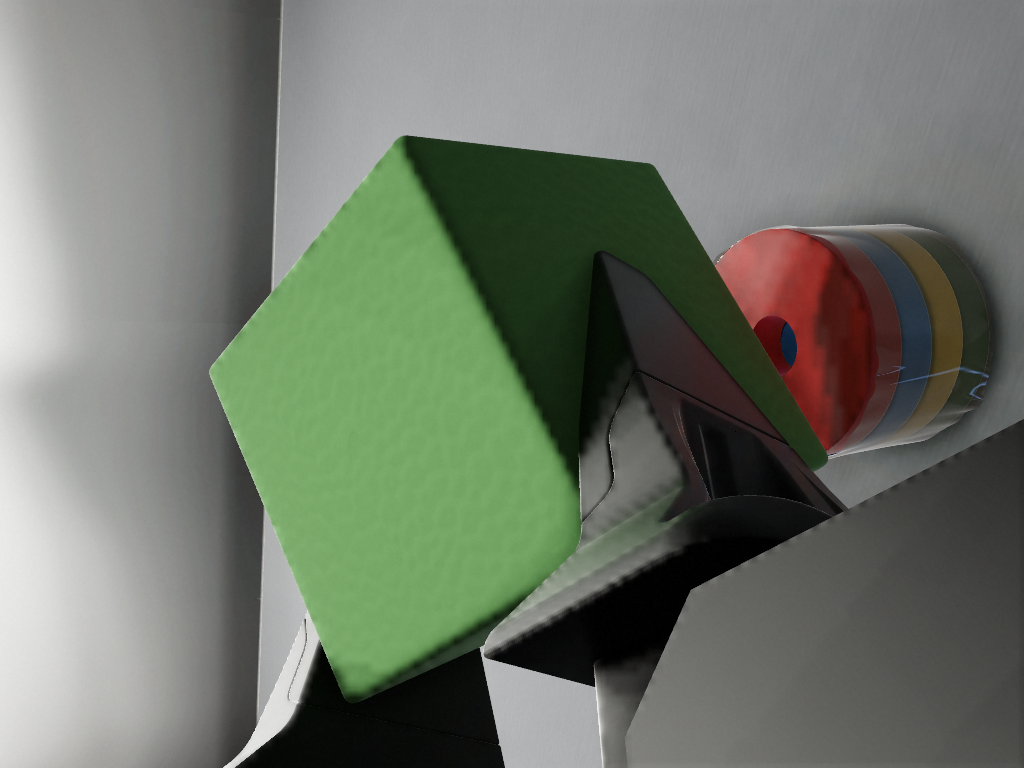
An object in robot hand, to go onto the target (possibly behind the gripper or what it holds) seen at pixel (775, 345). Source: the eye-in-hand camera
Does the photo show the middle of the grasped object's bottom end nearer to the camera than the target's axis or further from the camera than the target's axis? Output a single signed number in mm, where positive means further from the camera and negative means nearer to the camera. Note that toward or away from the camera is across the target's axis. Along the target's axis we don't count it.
21.0

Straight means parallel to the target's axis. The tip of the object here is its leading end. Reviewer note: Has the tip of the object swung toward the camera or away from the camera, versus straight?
The tip has swung 17° away from the camera.

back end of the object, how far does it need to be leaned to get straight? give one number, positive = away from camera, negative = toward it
+17°

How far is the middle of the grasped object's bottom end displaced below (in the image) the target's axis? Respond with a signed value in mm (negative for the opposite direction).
5.0

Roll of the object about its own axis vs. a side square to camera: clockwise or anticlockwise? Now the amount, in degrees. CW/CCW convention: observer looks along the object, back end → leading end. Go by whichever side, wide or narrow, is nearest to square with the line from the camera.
21° anticlockwise
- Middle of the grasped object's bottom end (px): (617, 393)
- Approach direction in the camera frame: [0.85, -0.11, 0.51]
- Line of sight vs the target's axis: 44°
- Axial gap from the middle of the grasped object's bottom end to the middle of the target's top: 20.8 mm
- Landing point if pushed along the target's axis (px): (700, 381)
